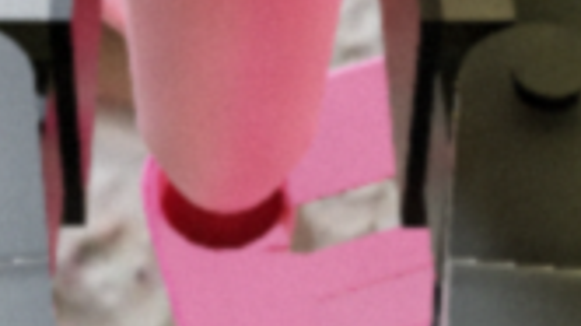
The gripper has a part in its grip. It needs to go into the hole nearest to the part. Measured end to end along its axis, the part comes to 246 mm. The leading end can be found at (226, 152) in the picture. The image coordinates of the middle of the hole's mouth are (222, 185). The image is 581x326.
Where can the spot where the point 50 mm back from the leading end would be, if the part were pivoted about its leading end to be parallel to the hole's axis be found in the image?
(224, 64)
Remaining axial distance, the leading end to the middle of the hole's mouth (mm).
Hard to tell from nearly end-on: roughly 10 to 44 mm. A look from the side would help.
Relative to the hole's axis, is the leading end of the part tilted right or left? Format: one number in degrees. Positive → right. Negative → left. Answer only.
-1
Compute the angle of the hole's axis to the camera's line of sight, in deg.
12°
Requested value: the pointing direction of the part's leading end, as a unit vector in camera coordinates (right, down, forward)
[-0.02, 0.25, 0.97]
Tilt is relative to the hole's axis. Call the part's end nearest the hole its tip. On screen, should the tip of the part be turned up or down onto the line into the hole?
up
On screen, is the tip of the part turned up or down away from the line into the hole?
down
